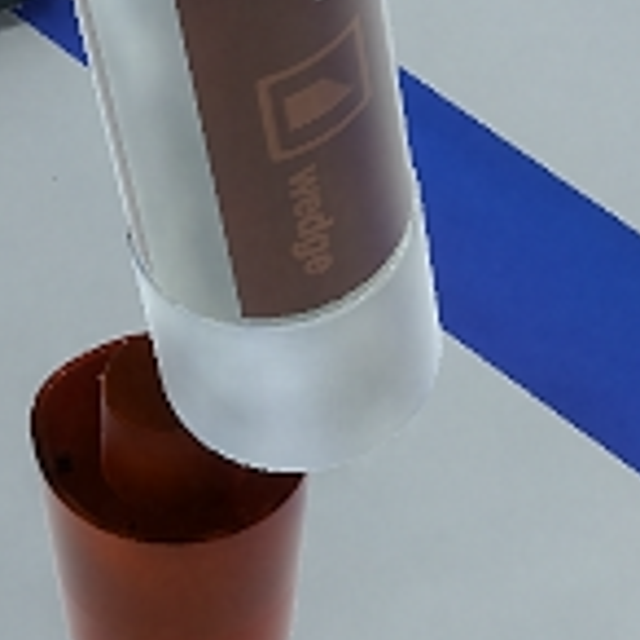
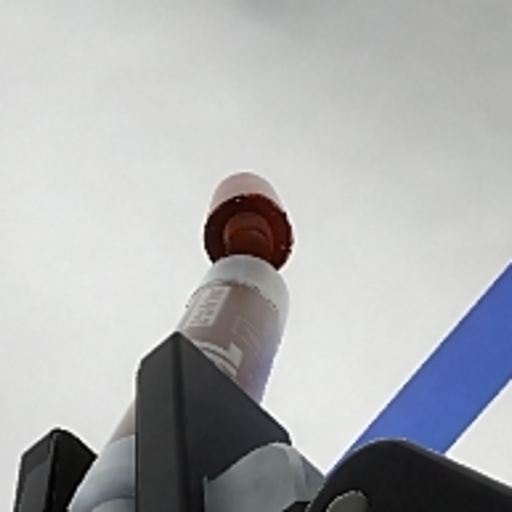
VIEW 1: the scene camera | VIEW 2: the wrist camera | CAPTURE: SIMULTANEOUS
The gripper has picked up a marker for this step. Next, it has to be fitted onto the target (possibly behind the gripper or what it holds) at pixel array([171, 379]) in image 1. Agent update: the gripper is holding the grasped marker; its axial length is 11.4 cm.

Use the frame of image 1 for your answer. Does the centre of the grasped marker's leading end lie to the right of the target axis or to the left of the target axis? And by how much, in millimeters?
8 mm right

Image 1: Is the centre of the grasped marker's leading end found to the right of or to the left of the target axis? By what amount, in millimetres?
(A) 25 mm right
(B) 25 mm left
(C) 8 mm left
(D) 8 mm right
D

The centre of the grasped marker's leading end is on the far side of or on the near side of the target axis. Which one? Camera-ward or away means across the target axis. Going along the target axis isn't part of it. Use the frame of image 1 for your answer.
Near side

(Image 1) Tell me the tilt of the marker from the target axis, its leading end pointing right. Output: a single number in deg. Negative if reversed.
6

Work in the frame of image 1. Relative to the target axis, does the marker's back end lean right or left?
Left

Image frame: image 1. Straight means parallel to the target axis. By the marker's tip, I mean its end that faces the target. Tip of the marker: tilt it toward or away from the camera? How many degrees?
Toward, 8°
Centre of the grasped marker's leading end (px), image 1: [300, 353]
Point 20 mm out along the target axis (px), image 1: [164, 165]
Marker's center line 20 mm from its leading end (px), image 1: [264, 172]
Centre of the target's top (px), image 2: [248, 248]
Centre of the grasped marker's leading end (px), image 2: [244, 299]
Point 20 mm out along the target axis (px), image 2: [252, 287]
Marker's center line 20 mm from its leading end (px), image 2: [229, 334]
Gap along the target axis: 5 mm
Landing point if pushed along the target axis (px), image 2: [243, 289]
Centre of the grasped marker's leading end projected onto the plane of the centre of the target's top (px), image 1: [300, 405]

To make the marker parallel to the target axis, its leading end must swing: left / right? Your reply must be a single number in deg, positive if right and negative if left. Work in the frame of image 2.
-9

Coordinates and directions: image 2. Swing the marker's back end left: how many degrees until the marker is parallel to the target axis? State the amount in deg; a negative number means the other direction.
-9
